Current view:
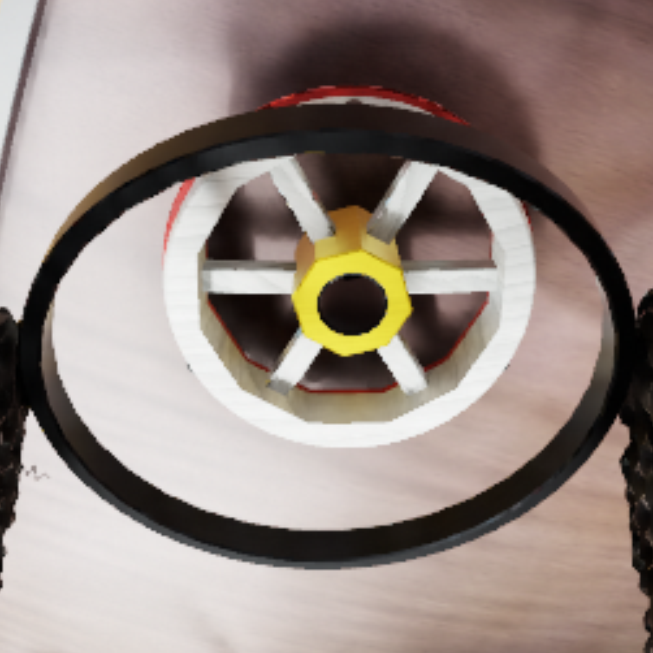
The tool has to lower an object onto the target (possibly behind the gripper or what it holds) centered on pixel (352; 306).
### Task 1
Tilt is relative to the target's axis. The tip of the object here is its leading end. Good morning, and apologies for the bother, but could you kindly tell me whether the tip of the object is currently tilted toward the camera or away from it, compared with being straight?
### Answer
Toward
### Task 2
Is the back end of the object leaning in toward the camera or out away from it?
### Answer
away
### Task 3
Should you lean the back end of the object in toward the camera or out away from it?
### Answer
toward
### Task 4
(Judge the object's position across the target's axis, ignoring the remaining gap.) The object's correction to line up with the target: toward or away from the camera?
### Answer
Away
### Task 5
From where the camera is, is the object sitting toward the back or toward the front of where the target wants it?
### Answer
front
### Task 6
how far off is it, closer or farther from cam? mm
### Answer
closer, 9.9 mm
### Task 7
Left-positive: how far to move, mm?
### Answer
-3.9 mm
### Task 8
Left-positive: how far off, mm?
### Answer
3.9 mm
